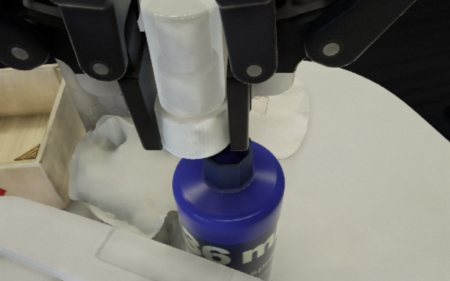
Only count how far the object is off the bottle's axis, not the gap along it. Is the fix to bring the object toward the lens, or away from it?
Away from the lens, 3.6 mm.

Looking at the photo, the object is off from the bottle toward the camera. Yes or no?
Yes

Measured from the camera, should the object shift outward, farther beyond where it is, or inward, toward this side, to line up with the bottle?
Outward

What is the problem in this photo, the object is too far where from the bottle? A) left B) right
A
